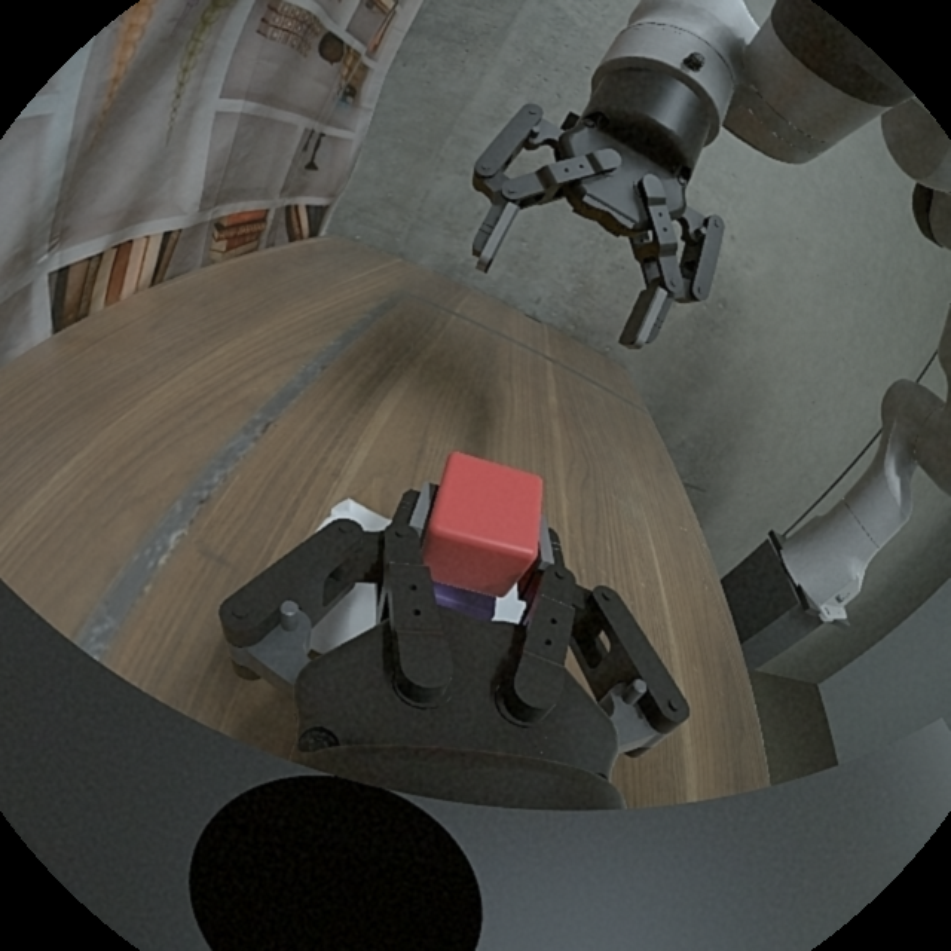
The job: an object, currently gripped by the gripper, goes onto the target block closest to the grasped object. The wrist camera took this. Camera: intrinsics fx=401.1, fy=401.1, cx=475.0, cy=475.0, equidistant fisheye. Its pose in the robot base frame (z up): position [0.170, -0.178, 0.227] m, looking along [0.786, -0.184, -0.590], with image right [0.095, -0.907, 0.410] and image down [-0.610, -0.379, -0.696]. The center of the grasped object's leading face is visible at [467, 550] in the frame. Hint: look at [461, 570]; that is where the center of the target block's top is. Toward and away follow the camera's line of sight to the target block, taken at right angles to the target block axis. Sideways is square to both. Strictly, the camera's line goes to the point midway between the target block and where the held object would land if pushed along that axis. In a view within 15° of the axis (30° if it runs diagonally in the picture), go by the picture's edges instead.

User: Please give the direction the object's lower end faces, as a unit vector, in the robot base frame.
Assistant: [0.18, -0.15, -0.97]

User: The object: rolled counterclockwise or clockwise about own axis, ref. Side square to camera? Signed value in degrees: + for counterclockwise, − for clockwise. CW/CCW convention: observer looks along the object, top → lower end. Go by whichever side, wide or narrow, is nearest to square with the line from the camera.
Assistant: 12

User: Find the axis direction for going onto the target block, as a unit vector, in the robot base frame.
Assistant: [0.00, 0.00, -1.00]

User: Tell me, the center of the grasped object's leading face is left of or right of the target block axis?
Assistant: left

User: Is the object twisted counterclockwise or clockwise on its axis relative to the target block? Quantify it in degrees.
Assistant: 0°

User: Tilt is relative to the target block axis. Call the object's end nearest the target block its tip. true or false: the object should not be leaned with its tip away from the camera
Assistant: true

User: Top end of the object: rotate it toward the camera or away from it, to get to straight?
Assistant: Away

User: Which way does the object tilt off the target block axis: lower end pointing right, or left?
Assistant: right
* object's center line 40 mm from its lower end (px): [490, 501]
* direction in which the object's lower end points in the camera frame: [-0.24, 0.62, 0.74]
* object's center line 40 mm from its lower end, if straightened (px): [507, 493]
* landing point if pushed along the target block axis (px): [456, 567]
